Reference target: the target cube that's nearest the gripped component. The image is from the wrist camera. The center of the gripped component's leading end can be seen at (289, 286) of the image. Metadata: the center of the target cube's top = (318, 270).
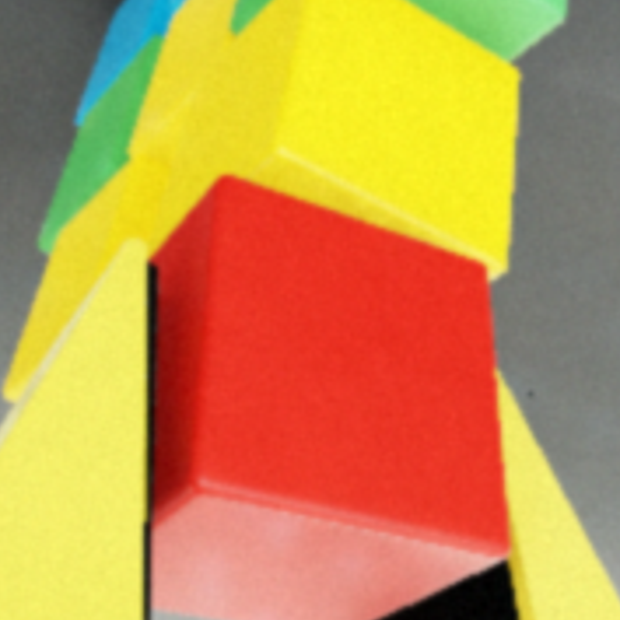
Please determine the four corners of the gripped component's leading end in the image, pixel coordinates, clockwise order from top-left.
(221, 165), (491, 259), (340, 377), (100, 311)
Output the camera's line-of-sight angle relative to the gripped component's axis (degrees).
58.6°
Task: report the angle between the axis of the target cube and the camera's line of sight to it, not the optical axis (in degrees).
58.6°
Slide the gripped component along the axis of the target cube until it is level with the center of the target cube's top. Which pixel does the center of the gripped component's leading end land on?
(297, 242)
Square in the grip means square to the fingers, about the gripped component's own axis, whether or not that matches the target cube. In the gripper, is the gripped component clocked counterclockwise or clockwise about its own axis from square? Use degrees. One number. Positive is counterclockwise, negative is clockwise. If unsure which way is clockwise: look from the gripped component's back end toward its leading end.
1.9
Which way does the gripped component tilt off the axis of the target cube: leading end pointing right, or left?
Left
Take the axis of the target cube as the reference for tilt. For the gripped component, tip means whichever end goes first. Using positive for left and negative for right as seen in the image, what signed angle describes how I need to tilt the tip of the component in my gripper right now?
-7.7°
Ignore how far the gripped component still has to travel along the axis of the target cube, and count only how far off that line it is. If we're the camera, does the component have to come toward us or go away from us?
away from us
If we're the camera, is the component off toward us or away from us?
toward us
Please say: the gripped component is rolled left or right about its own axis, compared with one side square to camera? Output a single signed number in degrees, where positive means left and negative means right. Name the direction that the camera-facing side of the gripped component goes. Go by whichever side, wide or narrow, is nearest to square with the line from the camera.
-27.1
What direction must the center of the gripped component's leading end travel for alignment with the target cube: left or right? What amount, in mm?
Right, 3 mm
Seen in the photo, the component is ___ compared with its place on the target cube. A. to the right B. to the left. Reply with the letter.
B
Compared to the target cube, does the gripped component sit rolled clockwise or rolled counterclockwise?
Counterclockwise
